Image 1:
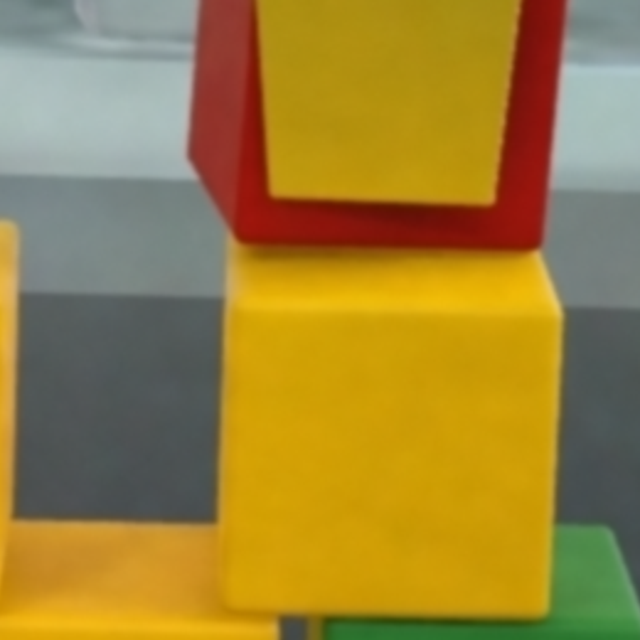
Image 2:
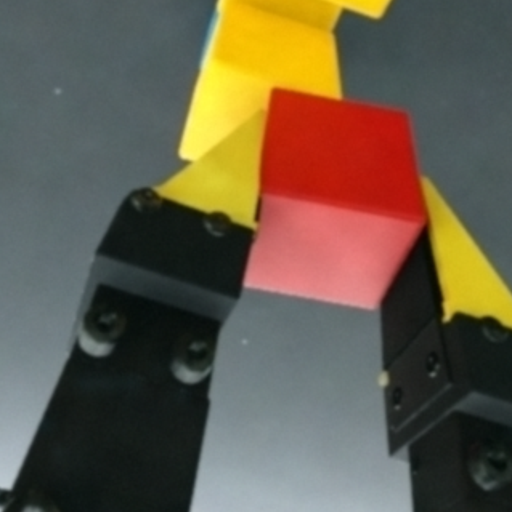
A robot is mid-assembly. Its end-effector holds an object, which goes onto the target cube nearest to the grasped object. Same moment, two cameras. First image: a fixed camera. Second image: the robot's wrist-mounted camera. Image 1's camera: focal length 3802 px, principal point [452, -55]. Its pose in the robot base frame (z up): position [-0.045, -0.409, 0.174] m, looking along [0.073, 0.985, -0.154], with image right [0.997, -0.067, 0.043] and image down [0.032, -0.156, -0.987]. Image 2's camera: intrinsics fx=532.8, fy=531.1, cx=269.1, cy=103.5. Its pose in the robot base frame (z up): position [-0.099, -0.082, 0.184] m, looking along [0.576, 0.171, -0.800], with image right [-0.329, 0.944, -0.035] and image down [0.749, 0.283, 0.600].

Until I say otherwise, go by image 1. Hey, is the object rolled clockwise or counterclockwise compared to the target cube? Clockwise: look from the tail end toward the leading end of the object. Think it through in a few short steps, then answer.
Across its leading end, its midline runs from [208, 203] to [507, 211]
Matched to the target cube, that would run from [206, 196] to [511, 218]
So it's rolled about 9° counterclockwise
Final answer: Counterclockwise
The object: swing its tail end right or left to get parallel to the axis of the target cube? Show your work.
Leading end at [359, 207]
10 mm back along its center line: [368, 108]
If it were straight, that would be at [363, 107]
The difference has a component of 4.9 px right
At about 10.29 px/mm, that's 4.9 / 10.29 = 0.5 mm
Its tail end leans asin(0.5 / 10) = 3° that way, so its leading end points left
Final answer: Left
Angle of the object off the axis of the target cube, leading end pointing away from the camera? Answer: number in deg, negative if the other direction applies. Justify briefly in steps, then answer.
Leading end at [359, 207]
10 mm back along its center line: [368, 108]
If it were straight, that would be at [363, 107]
The difference has a component of 0.9 px toward the camera
At about 2.02 px/mm, that's 0.9 / 2.02 = 0.4 mm
Its tail end leans asin(0.4 / 10) = 2° that way, so its leading end points away from the camera
Final answer: 2
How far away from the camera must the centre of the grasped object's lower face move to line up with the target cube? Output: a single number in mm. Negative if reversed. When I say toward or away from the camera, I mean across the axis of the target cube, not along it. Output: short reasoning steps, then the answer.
Image 1: leading end at [359, 207], target cube at [389, 262]
Image 2: leading end at [324, 146], target cube at [256, 130]
Let g be the gap along the axis, d the offset away from image 1's camera, and s the offset to the right in image 1
s ≈ -3.1 mm
In image 1 it looks 5.3 mm out along the axis: 0.97 g + 0.24 d = 5.3
In image 2 it looks 15.7 mm across the axis (right is positive): 0.95 d - 0.31 s = 15.7
Solving: g = 1.6 mm, d = 15.5 mm
Final answer: -15.5
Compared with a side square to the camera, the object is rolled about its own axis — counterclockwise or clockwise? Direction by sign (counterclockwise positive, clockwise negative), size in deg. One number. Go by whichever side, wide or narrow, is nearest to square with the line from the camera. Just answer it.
13
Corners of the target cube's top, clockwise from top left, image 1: [226, 221], [535, 230], [565, 307], [229, 298]
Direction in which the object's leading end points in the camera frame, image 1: [-0.09, 0.98, 0.20]
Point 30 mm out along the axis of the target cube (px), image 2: [248, 234]
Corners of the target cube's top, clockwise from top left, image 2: [210, 58], [344, 99], [294, 190], [177, 158]
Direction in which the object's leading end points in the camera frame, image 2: [0.09, -0.62, 0.78]
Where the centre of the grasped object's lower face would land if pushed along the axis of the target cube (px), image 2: [323, 142]
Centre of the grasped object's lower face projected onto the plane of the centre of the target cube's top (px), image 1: [358, 224]
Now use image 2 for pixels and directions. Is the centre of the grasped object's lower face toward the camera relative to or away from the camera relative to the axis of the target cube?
Away
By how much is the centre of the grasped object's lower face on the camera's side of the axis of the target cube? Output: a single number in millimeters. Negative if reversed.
-3.4
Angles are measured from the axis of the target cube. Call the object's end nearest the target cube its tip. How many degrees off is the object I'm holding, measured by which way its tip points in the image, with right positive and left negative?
3°
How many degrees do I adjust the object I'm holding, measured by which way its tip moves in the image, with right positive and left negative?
-3°
